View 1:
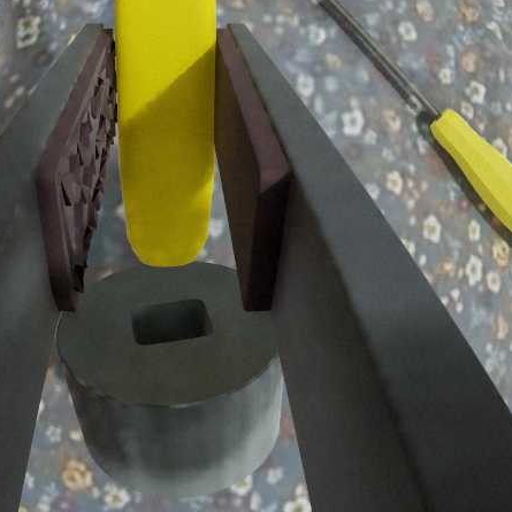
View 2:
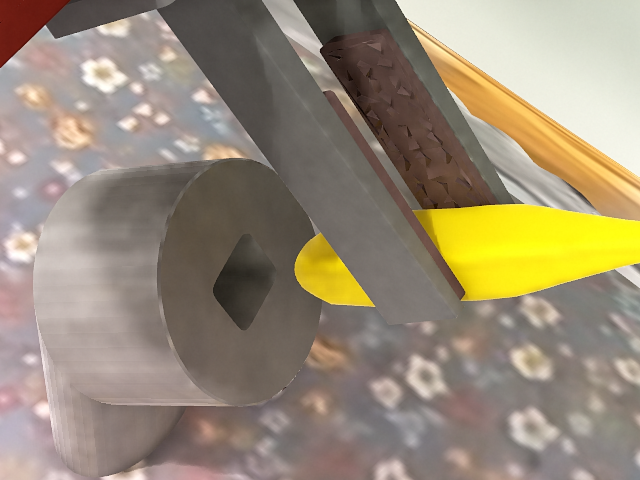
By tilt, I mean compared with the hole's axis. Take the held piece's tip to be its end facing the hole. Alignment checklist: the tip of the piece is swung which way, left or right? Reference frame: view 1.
left

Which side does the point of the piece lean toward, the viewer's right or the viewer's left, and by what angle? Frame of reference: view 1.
The viewer's left, 3.5°

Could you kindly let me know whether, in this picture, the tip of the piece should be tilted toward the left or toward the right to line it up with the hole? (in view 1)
The tip should be tilted toward the right.

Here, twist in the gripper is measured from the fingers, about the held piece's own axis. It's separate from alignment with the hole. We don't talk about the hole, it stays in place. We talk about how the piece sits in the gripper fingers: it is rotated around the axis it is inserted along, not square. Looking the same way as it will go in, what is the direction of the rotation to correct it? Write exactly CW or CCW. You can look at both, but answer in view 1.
CW

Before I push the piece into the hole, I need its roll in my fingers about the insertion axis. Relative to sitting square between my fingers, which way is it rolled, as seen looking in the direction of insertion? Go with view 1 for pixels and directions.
Counterclockwise

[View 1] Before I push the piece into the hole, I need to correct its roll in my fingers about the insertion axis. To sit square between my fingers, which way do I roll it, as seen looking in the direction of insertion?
Clockwise

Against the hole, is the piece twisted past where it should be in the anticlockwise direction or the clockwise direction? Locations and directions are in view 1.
clockwise

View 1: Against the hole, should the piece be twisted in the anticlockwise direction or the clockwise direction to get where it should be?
anticlockwise

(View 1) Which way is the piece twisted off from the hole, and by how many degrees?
Clockwise, 5.9°

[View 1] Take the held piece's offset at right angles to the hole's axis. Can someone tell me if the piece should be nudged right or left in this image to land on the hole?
It should be nudged left.

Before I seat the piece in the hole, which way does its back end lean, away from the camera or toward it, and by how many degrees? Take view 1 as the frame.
Toward the camera, by 4.2 degrees.

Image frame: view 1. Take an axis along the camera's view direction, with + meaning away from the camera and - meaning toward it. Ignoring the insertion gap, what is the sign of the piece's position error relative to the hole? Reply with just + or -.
-

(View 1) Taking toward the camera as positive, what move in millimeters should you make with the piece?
-5.3 mm

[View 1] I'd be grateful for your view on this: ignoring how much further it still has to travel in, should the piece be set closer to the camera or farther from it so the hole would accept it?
farther
